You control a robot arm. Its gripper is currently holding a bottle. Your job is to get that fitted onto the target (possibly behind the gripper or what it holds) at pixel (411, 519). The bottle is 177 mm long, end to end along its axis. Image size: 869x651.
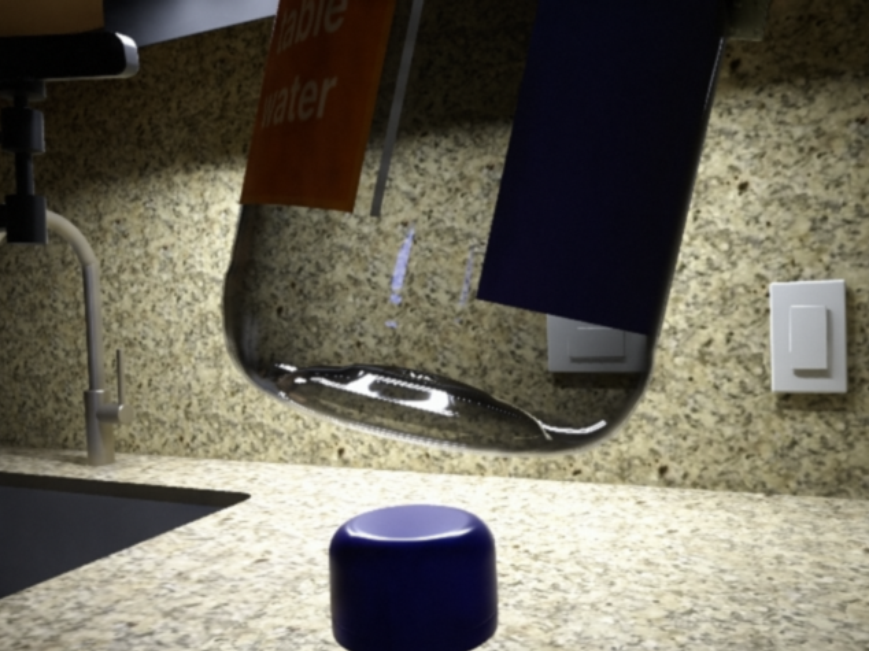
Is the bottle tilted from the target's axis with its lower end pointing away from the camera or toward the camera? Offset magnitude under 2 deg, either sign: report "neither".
neither
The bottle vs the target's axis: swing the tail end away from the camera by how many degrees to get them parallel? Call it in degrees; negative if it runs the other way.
1
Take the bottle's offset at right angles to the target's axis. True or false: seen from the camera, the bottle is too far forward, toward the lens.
True
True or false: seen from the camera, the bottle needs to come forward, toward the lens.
False
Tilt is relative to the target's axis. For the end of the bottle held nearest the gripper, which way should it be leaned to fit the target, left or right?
left
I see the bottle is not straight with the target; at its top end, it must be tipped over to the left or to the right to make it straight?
It must be tipped to the left.
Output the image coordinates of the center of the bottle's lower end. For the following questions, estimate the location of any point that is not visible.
[411, 412]
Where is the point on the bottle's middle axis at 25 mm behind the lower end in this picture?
[444, 261]
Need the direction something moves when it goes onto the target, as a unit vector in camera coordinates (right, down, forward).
[0.04, 1.00, 0.04]
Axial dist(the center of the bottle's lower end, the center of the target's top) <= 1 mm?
no
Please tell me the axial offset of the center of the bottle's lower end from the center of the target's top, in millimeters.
22.2
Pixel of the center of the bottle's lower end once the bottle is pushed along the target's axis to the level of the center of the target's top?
[417, 547]
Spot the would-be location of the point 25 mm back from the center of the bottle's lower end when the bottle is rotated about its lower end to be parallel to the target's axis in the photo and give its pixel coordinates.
[405, 258]
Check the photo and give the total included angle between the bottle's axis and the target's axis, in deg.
14
